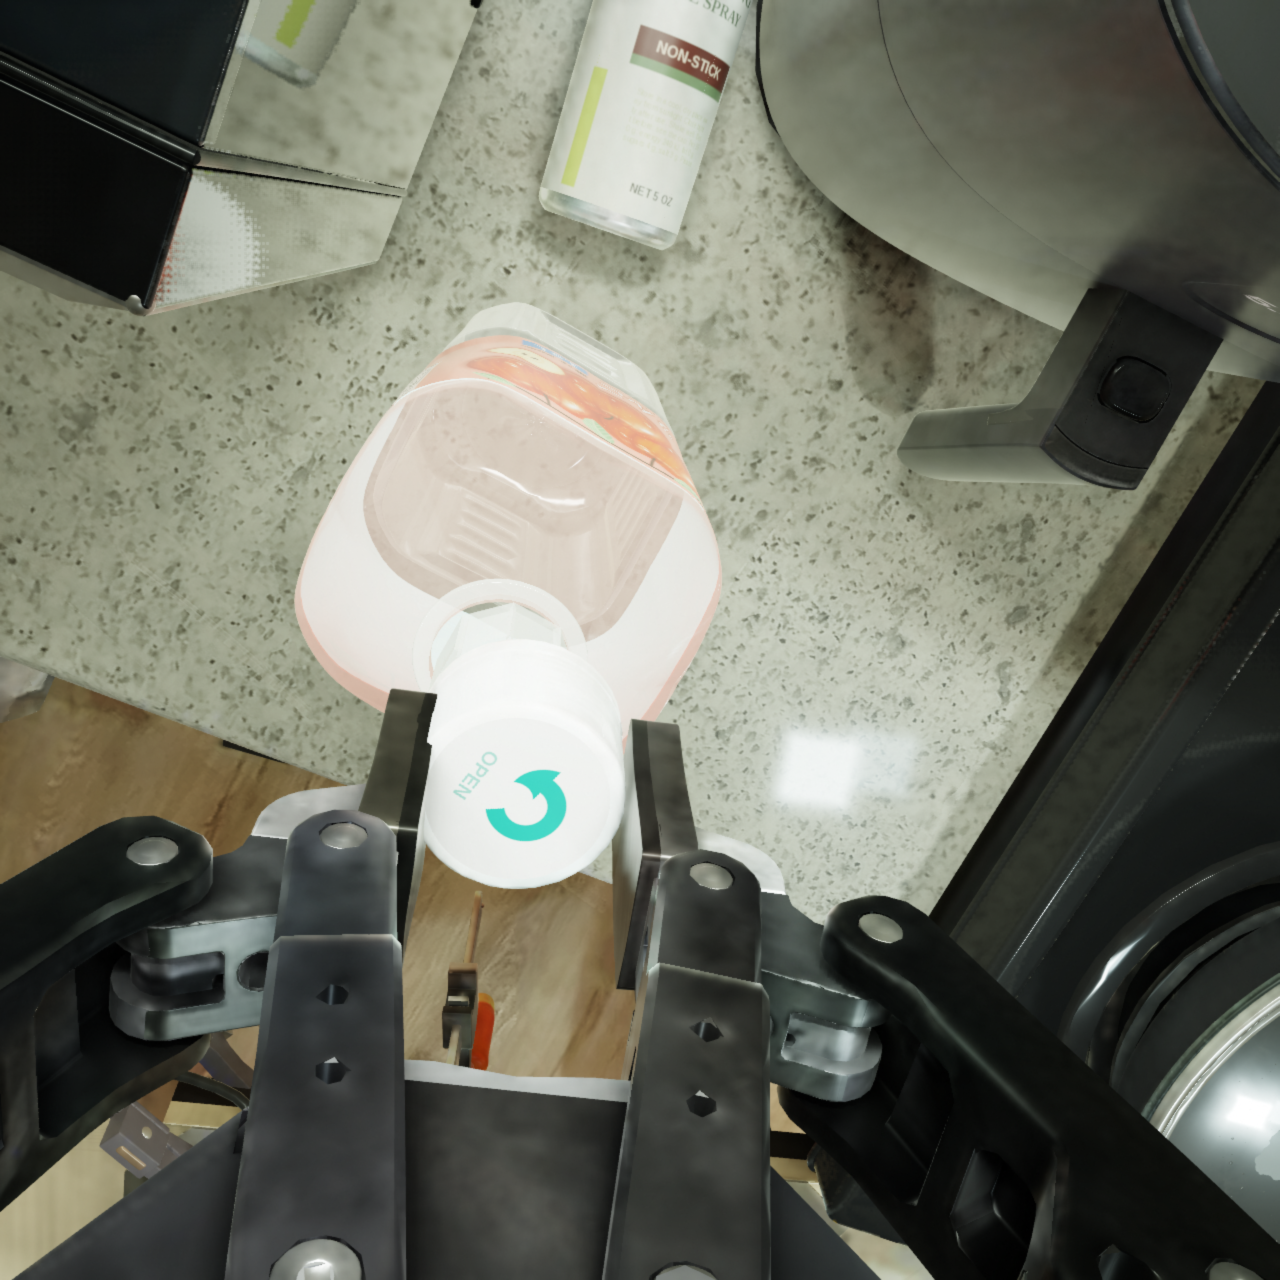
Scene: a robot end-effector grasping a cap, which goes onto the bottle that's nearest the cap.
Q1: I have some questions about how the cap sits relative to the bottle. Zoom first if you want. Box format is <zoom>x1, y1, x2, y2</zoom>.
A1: <zoom>390, 510, 760, 880</zoom>
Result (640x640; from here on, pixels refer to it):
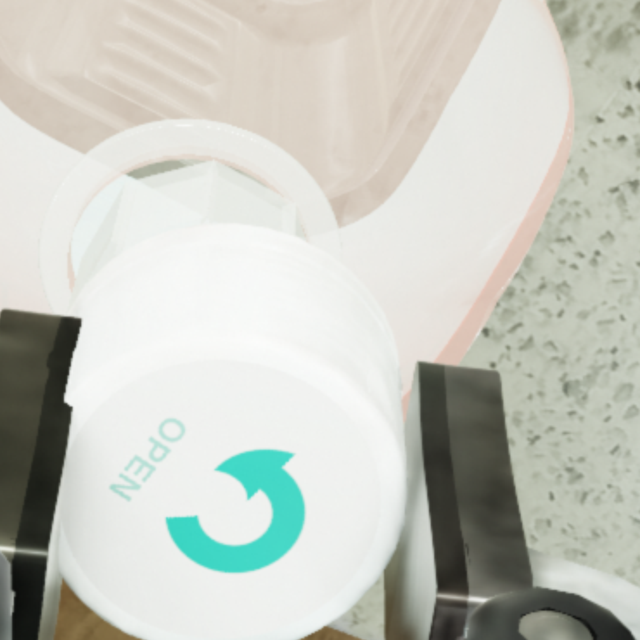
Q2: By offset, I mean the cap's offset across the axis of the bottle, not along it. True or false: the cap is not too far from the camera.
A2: True
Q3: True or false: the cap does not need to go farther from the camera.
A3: False
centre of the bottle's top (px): x=194, y=337
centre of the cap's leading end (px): x=228, y=377
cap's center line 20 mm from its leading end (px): x=220, y=483
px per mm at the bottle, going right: 10.2
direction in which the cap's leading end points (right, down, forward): [-0.06, -0.36, 0.93]
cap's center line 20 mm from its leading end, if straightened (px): x=220, y=481
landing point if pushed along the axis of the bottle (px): x=234, y=304
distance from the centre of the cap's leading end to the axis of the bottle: 5.3 mm
